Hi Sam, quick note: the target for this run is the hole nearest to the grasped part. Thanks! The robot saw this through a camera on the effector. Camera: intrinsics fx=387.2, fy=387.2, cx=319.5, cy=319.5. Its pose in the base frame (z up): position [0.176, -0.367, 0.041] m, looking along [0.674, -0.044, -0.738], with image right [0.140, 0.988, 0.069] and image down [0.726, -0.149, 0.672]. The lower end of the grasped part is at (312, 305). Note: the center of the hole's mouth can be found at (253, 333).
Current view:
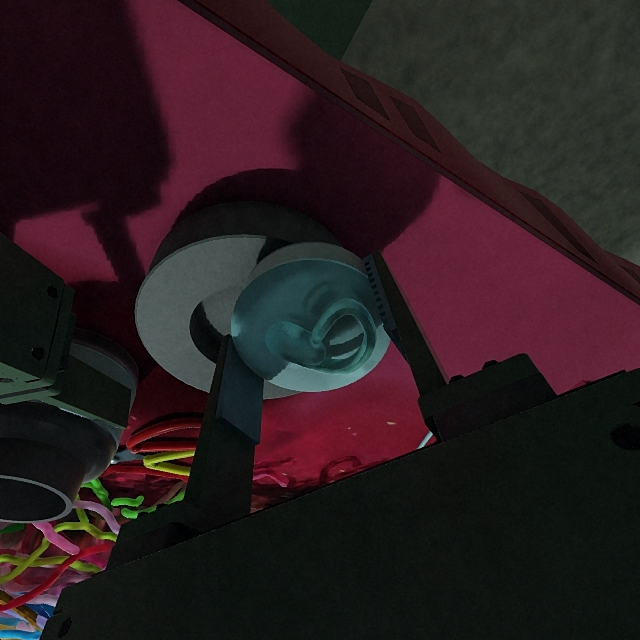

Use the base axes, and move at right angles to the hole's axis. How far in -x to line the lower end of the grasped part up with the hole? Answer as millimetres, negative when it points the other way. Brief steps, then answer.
Move right ≈ -29.1 mm, along [0.21, 0.98, 0.00]
Move away from the camera ≈ 32.5 mm, along [0.98, -0.21, 0.00]
x: -29.1 × 0.21 + 32.5 × 0.98 = 25.7 mm
So: -25.7
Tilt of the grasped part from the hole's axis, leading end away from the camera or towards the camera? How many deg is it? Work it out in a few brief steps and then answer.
Leading end at (312, 305)
30 mm back along its center line: (312, 345)
If it were straight, that would be at (316, 353)
The difference has a component of 7.4 px towards the camera
At about 1.72 px/mm, that's 7.4 / 1.72 = 4.3 mm
Its back end leans asin(4.3 / 30) = 8° that way, so its leading end points away from the camera
So: 8° away
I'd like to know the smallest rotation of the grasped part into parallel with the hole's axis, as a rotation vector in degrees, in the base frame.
[-2, 9, 0]
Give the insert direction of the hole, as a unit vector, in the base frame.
[0.00, 0.00, -1.00]
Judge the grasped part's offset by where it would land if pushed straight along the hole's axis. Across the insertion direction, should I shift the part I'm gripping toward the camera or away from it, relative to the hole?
I should shift it away from the camera.
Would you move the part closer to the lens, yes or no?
No
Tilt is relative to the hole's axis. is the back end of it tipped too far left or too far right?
left
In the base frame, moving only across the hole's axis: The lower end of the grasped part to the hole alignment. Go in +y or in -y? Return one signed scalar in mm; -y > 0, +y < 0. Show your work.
Move right ≈ -29.1 mm, along [0.21, 0.98, 0.00]
Move away from the camera ≈ 32.5 mm, along [0.98, -0.21, 0.00]
y: -29.1 × 0.98 + 32.5 × -0.21 = -35.3 mm
So: 35.3
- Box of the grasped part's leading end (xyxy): [242, 240, 380, 358]
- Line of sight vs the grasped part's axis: 32°
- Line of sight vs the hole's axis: 44°
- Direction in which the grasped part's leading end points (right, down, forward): [-0.02, -0.56, 0.83]
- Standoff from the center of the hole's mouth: 14.7 mm
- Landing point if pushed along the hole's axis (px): (310, 286)
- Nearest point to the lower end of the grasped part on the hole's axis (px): (251, 353)
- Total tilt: 9°
